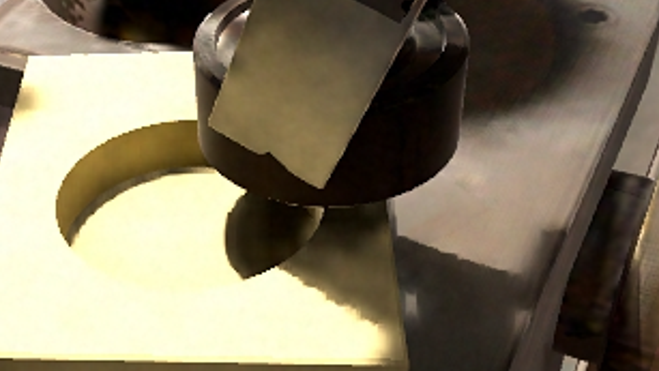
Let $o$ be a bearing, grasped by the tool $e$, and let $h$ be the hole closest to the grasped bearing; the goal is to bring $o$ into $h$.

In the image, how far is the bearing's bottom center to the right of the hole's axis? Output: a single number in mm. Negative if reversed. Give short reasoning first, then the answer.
Bottom at [325, 131], hole at [187, 196]
Gap along the axis ≈ 10.1 mm
Pushed straight in, it lands at [323, 171]
Its miss has a component of 136.7 px to the right
Scale that way ≈ 5.0 px/mm
Offset = 136.7 / 5.0 = 27.3 mm
Final answer: +27.3
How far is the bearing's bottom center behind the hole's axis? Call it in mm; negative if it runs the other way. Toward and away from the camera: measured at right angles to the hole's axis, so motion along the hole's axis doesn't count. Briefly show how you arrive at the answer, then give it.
Bottom at [325, 131], hole at [187, 196]
Gap along the axis ≈ 10.1 mm
Pushed straight in, it lands at [323, 171]
Its miss has a component of 23.9 px away from the viewer
Scale that way ≈ 3.07 px/mm
Offset = 23.9 / 3.07 = 7.8 mm
Final answer: +7.8
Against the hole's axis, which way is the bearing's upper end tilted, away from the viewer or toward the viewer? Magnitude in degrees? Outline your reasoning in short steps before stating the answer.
Bottom at [325, 131]
10 mm back along its center line: [326, 89]
If it were straight, that would be at [327, 89]
The difference has a component of 0.3 px away from the viewer
At about 2.92 px/mm, that's 0.3 / 2.92 = 0.1 mm
Its upper end leans asin(0.1 / 10) = 1° that way, so its bottom points toward the viewer
Final answer: 1° away
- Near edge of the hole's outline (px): [181, 289]
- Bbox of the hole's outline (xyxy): [55, 119, 324, 289]
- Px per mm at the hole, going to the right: 5.0
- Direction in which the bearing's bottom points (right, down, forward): [0.13, 0.77, 0.62]
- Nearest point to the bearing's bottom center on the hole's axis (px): [185, 157]
